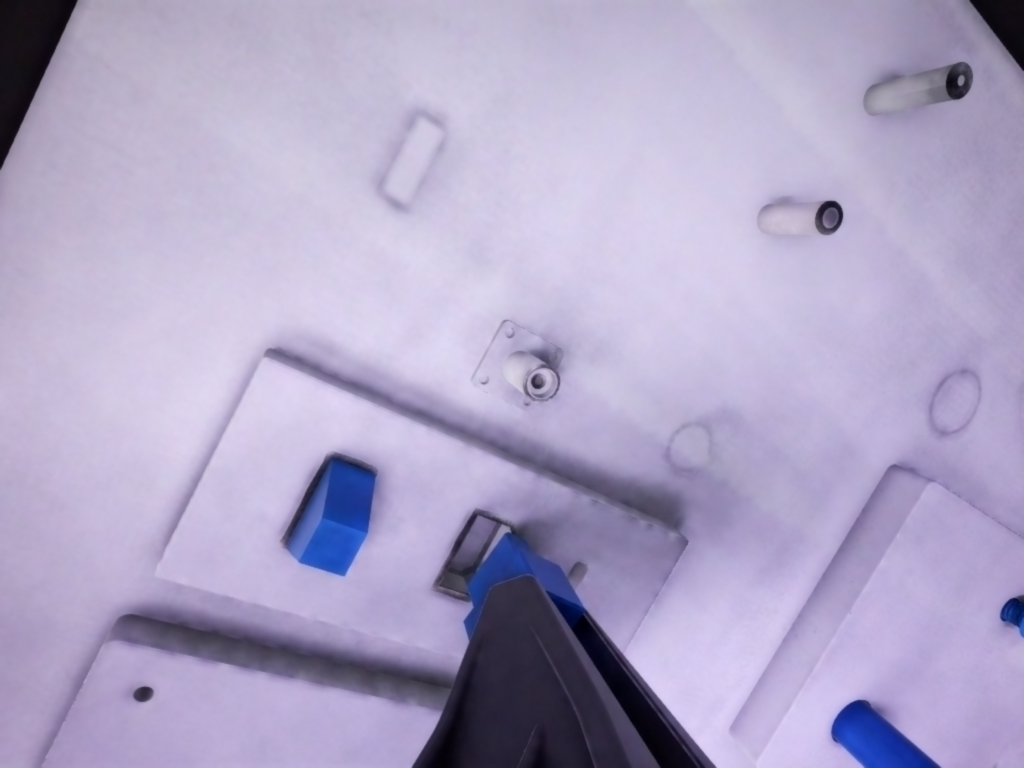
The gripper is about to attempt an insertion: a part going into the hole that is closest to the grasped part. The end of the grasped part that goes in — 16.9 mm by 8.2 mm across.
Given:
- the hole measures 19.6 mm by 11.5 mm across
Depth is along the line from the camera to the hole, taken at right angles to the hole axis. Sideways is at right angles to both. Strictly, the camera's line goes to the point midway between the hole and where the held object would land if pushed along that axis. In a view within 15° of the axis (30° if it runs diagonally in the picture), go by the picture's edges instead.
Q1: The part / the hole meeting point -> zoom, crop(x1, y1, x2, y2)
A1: crop(390, 490, 600, 700)
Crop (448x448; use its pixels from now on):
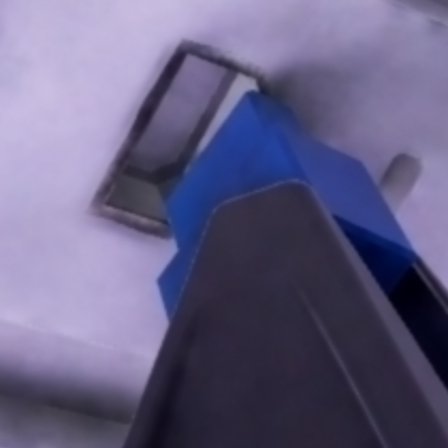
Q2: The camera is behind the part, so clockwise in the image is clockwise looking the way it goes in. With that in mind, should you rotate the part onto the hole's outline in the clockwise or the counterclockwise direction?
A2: Rotate it in the counterclockwise direction.
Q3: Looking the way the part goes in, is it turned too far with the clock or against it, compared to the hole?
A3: With it
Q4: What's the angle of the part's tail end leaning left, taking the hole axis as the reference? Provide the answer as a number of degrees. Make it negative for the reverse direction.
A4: 3.5
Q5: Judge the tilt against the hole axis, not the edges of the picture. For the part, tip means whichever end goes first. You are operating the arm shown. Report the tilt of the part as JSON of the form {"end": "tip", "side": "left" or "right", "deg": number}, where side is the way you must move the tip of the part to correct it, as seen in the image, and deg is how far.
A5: {"end": "tip", "side": "left", "deg": 3.5}
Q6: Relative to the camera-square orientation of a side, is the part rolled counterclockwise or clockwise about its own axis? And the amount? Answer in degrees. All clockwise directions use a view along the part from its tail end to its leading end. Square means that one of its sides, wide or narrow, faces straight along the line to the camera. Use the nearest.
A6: Counterclockwise, 35.1°
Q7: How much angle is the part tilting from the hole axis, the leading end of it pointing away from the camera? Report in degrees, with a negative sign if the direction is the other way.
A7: -1.5
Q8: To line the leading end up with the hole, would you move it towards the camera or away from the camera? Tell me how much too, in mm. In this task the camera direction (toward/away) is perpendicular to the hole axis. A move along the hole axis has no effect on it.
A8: Towards, 2.6 mm
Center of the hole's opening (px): (189, 144)
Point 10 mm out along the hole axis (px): (214, 195)
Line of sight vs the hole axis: 34.6°
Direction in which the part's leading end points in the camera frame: [-0.27, -0.30, 0.92]
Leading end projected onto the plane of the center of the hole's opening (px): (226, 146)
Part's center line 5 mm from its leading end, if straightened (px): (247, 186)
